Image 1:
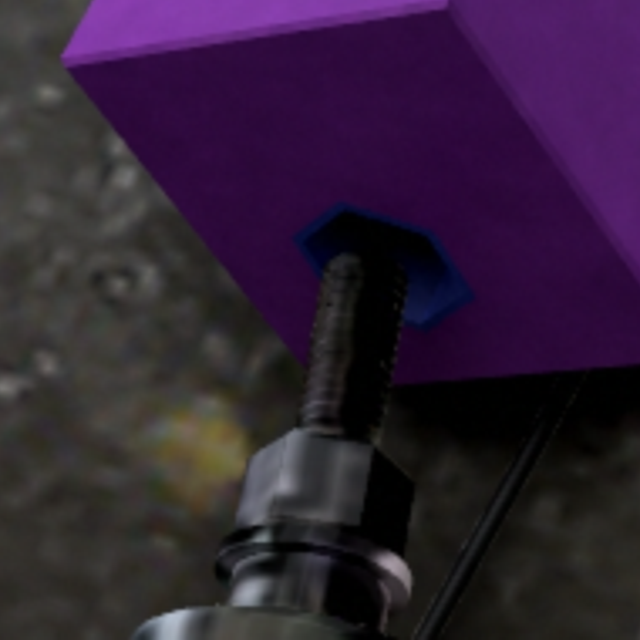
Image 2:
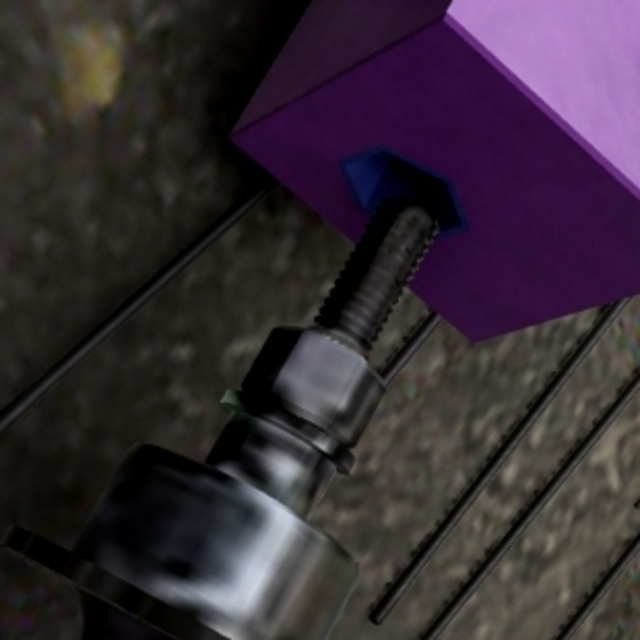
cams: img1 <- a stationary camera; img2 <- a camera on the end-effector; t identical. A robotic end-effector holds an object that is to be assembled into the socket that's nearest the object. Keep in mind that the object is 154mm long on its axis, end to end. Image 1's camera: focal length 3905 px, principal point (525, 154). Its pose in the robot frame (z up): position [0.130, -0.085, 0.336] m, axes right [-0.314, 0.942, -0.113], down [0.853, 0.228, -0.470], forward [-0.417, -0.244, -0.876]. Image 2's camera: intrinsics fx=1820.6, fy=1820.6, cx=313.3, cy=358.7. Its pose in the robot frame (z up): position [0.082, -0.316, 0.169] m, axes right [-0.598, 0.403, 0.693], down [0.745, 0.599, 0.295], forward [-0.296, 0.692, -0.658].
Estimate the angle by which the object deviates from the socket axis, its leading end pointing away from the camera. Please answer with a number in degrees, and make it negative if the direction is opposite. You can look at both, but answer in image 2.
-15
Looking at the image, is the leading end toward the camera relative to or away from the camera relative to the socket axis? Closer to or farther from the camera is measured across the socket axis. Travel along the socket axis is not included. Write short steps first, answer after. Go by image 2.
Image 2: leading end at (412, 208), socket at (403, 195)
Image 1: leading end at (367, 266), socket at (383, 267)
Let g be the gap along the axis, d the offset away from image 2's camera, and s the offset to the right in image 2
s ≈ 1.7 mm
In image 2 it looks 0.8 mm out along the axis: 0.85 g + 0.52 d = 0.8
In image 1 it looks -1.2 mm across the axis (right is positive): 0.94 d + 0.35 s = -1.2
Solving: g = 2.1 mm, d = -1.9 mm
So: Toward
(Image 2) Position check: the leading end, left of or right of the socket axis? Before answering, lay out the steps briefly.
Leading end at (412, 208), socket at (403, 195)
Gap along the axis ≈ 2.1 mm
Pushed straight in, it lands at (420, 194)
Its miss has a component of 14.5 px right
Scale that way ≈ 8.75 px/mm
Offset = 14.5 / 8.75 = 1.7 mm
So: Right
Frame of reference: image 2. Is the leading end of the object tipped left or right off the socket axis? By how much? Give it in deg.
0 degrees
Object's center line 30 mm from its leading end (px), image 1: (311, 581)
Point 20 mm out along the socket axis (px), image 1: (299, 444)
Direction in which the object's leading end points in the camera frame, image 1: [0.14, -0.86, 0.50]
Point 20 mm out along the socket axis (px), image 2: (328, 332)
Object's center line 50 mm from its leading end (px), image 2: (196, 598)
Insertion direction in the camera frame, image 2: [0.43, -0.79, 0.43]
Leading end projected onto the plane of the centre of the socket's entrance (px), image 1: (376, 248)
